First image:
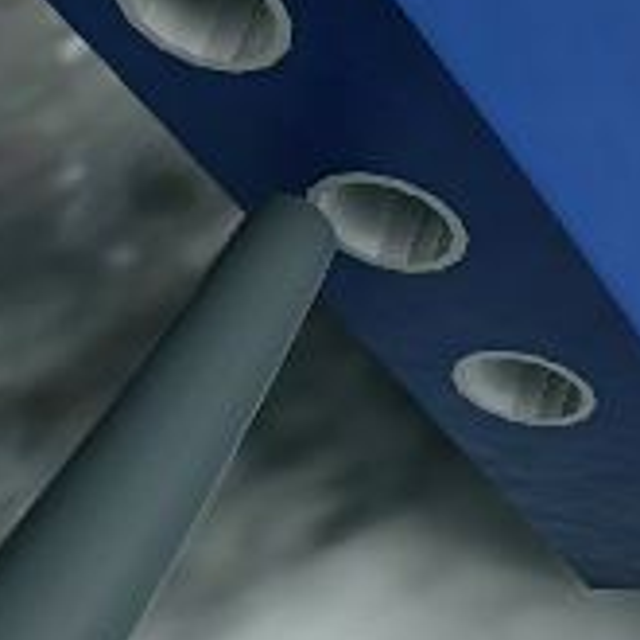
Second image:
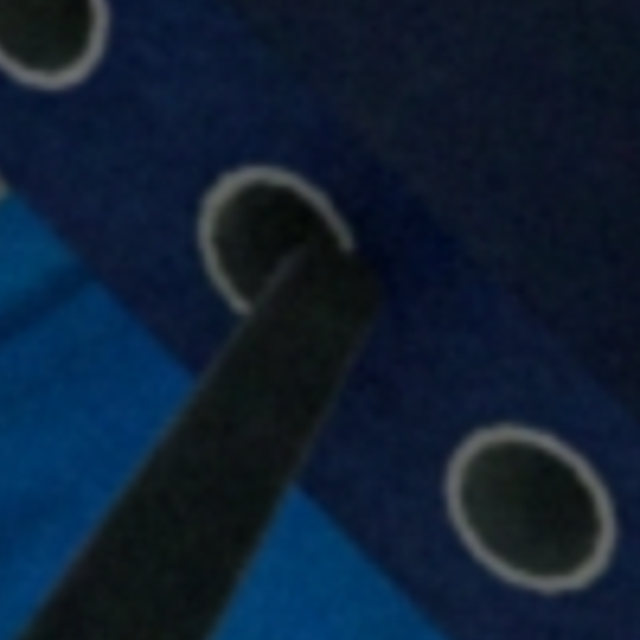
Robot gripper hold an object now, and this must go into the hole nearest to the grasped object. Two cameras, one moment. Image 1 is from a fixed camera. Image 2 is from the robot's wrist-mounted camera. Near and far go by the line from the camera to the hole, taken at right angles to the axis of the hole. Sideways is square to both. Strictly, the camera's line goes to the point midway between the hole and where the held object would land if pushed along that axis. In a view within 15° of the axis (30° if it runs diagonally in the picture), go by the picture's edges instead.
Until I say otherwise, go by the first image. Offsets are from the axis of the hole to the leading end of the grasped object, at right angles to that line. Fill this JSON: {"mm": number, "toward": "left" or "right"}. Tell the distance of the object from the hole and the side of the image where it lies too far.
{"mm": 6.8, "toward": "left"}
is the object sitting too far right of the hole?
no
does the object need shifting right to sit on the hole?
yes
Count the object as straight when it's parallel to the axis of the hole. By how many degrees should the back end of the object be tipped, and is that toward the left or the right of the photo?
6°, toward the right.
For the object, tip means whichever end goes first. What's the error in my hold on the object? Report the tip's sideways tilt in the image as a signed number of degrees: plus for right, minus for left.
6°
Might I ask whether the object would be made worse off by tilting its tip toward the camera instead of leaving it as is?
No
